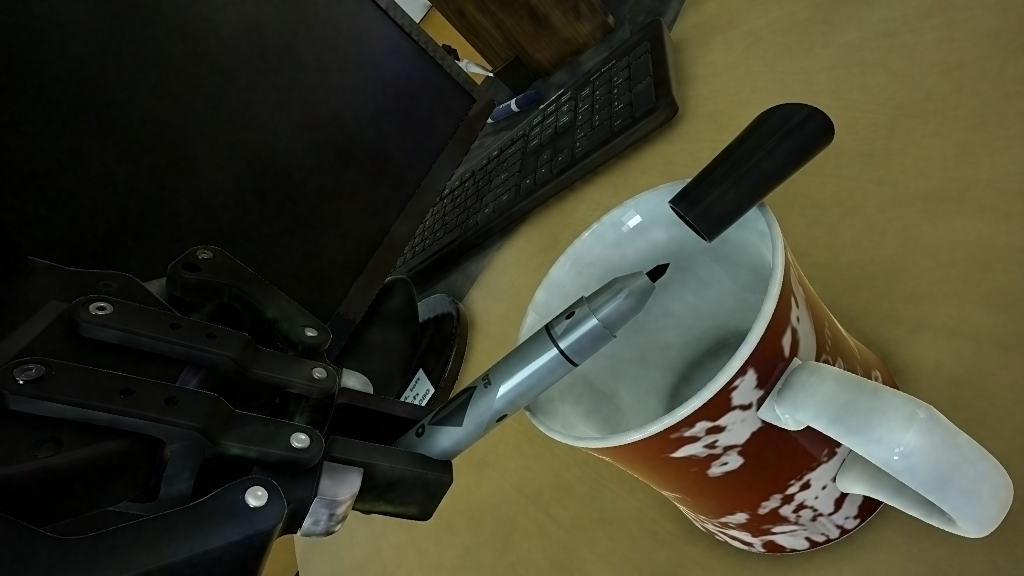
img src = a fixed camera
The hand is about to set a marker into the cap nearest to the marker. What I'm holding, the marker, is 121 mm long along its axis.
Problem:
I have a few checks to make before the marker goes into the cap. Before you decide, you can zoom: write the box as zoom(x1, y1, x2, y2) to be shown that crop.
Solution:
zoom(550, 180, 750, 380)
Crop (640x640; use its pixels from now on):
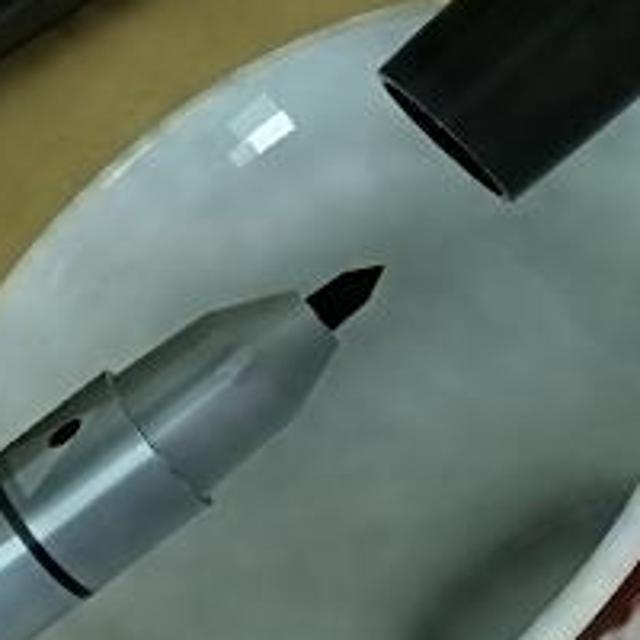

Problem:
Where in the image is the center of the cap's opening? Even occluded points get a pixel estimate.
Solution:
(443, 138)

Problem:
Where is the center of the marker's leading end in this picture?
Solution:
(385, 264)

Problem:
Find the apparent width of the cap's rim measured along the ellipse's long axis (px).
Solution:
166 px

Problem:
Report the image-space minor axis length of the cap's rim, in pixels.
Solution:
14 px

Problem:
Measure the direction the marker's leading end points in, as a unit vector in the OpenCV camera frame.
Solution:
[0.75, -0.62, -0.23]

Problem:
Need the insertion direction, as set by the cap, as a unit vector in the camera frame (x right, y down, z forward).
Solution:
[0.69, -0.69, -0.24]

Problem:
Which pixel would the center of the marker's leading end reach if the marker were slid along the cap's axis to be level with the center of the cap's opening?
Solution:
(484, 173)

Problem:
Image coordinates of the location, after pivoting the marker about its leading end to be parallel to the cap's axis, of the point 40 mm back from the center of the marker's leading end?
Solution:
(46, 574)

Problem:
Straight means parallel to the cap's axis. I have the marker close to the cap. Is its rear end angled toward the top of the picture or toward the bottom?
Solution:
Top

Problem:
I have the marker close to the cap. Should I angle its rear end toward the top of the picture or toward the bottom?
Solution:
Bottom

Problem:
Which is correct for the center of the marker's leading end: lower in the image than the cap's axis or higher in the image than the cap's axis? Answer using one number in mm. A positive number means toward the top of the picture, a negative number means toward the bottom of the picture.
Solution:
-4.4

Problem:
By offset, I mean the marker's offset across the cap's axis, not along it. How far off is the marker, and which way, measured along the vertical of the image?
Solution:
4.4 mm toward the bottom

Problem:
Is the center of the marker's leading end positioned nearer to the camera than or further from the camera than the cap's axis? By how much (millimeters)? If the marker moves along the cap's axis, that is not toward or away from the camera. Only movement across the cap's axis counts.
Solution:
Can't tell exactly from this view: somewhere between 11.0 mm nearer and 2.0 mm further. I'd look again from closer, or from another side.
